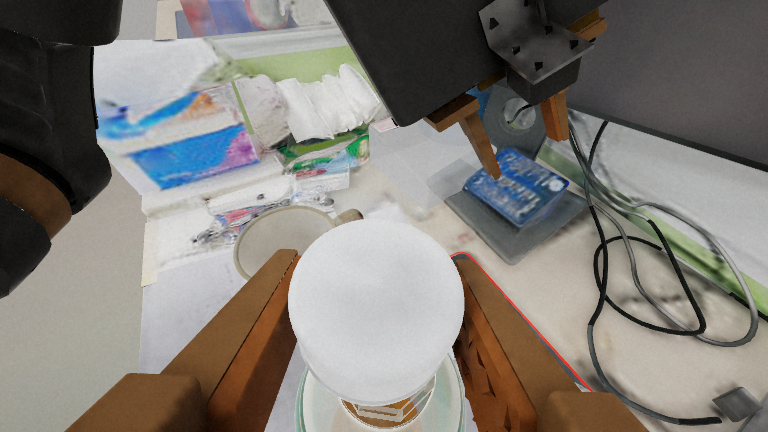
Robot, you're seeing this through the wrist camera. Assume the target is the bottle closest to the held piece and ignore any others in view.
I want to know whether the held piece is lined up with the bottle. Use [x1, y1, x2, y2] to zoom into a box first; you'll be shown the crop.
[220, 132, 520, 432]
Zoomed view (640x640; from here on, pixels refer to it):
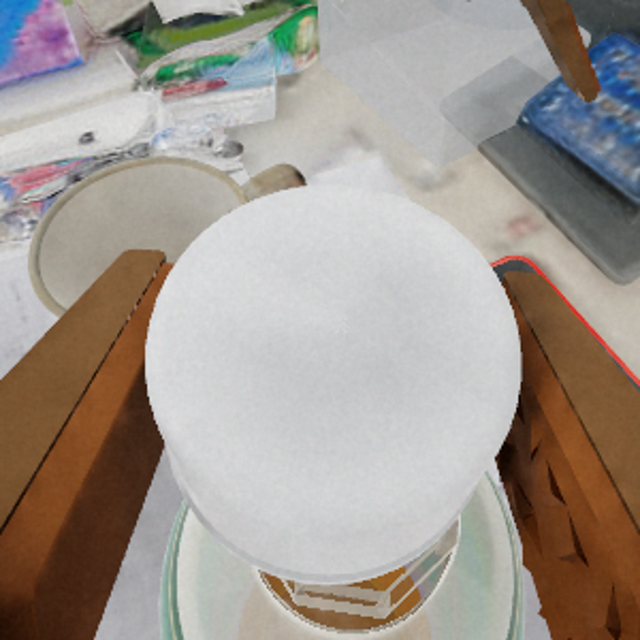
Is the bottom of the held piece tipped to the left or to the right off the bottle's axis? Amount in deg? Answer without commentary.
Left, 2.0°
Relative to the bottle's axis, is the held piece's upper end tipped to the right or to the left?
Right
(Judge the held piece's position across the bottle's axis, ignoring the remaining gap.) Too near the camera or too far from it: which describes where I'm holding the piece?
Too far from it.
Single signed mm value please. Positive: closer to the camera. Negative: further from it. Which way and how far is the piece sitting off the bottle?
-2.4
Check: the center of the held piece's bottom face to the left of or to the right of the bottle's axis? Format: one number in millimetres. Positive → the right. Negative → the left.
-3.3
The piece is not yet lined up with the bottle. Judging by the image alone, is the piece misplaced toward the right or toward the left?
Toward the left
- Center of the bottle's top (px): [354, 477]
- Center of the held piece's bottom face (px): [329, 398]
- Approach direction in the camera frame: [-0.03, 0.68, 0.74]
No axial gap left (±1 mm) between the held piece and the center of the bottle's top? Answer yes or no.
No
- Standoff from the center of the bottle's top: 15.6 mm
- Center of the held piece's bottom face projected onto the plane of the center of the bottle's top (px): [328, 453]
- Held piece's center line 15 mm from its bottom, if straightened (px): [330, 321]
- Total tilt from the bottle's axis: 2.5°
